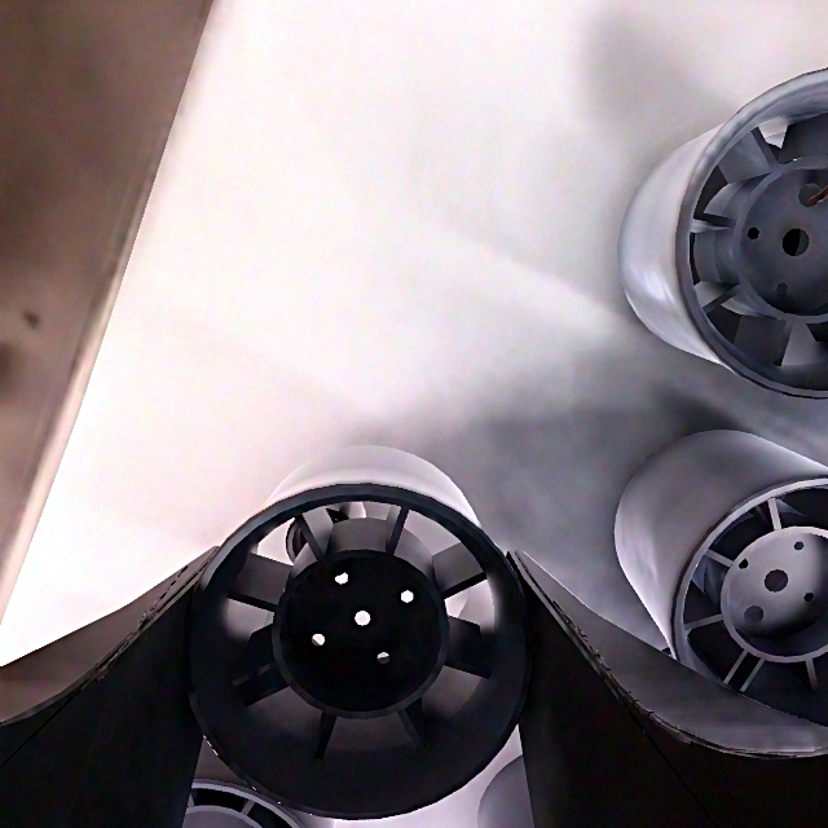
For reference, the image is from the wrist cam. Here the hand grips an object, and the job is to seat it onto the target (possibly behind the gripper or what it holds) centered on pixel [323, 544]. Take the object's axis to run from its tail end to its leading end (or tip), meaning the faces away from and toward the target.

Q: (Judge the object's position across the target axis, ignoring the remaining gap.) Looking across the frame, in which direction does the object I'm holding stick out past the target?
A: To the right.
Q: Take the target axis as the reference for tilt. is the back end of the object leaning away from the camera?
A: no
